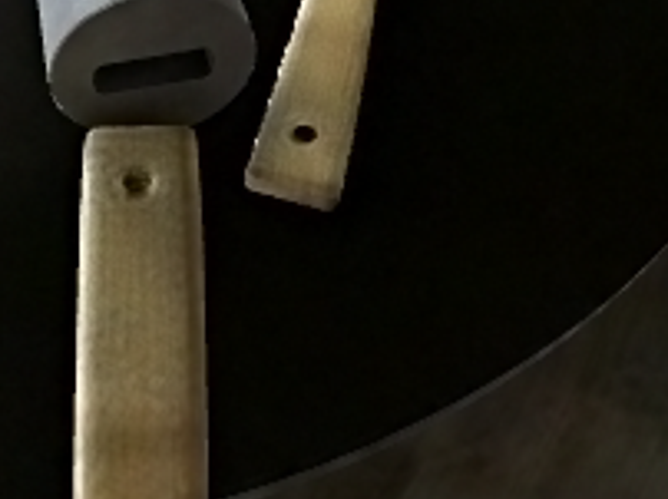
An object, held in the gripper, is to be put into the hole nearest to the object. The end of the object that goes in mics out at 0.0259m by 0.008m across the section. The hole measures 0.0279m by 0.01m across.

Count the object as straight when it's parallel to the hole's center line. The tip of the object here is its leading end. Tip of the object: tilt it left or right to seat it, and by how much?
Left by 9.8°
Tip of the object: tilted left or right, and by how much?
Right by 9.8°
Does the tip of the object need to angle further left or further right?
Further left
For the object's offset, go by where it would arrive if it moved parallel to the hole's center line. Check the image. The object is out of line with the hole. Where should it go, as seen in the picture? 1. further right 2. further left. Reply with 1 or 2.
1
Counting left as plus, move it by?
-6.2 mm
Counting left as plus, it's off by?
6.2 mm
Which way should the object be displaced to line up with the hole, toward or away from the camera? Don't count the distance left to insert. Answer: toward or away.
toward
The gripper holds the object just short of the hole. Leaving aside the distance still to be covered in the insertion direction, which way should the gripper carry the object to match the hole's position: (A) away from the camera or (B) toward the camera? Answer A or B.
B
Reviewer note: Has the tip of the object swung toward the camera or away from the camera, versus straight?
The tip has swung 1.7° away from the camera.
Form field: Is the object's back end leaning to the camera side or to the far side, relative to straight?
The back end leans 1.7° to the camera side.
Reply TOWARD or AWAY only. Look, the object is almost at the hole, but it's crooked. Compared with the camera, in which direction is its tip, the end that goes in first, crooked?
AWAY
